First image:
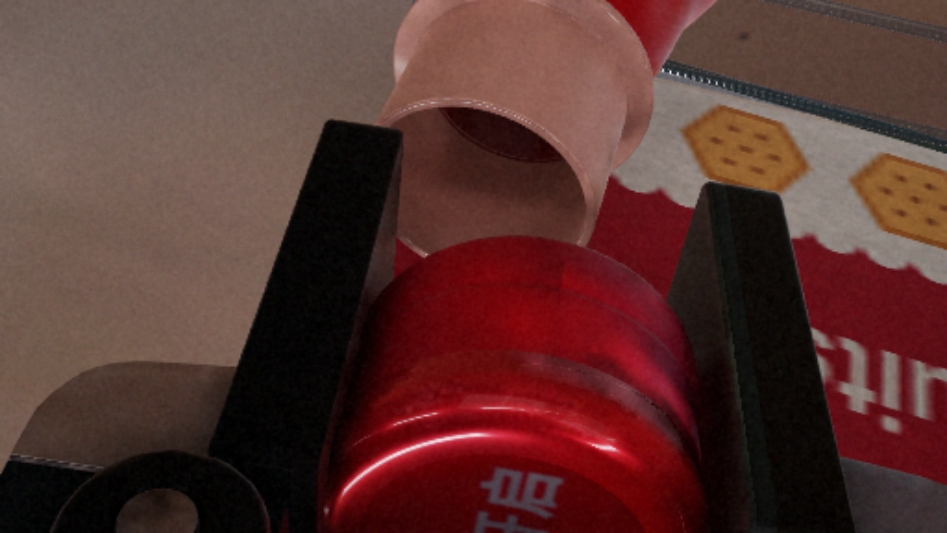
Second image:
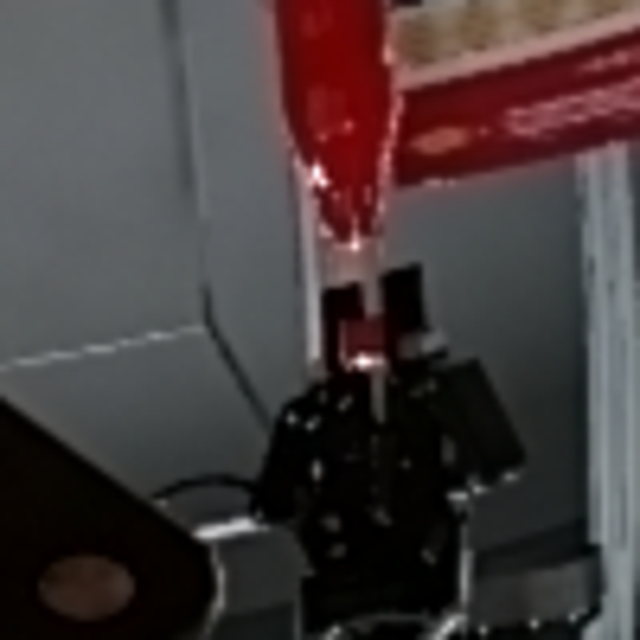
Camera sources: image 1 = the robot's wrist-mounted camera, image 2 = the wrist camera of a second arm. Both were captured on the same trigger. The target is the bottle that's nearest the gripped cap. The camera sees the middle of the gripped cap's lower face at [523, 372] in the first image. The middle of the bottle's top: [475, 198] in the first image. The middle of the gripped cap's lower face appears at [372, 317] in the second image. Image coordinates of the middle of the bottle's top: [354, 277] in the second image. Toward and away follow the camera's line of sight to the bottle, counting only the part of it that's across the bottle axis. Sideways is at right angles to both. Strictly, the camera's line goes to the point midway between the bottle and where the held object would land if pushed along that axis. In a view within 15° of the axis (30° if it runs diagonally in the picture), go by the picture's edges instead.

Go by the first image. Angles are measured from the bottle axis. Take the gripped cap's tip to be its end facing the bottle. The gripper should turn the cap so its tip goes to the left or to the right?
So the tip goes to the right.
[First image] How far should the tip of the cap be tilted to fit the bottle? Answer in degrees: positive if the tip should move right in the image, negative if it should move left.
+6.0°
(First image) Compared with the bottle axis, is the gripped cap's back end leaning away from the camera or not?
No
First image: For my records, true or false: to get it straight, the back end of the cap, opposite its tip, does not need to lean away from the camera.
False
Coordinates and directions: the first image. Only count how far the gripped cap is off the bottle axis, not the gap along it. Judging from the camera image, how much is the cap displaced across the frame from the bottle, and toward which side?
9.1 mm toward the right
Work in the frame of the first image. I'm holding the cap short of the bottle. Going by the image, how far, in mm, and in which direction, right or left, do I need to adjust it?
9.1 mm, left
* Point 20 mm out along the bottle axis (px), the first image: [412, 359]
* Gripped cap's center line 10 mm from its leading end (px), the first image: [514, 459]
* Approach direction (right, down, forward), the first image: [0.27, -0.72, 0.65]
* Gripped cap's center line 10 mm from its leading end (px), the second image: [372, 340]
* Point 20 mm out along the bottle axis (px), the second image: [357, 321]
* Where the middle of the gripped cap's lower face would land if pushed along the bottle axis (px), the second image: [370, 275]
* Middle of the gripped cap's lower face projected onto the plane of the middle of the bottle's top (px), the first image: [569, 219]
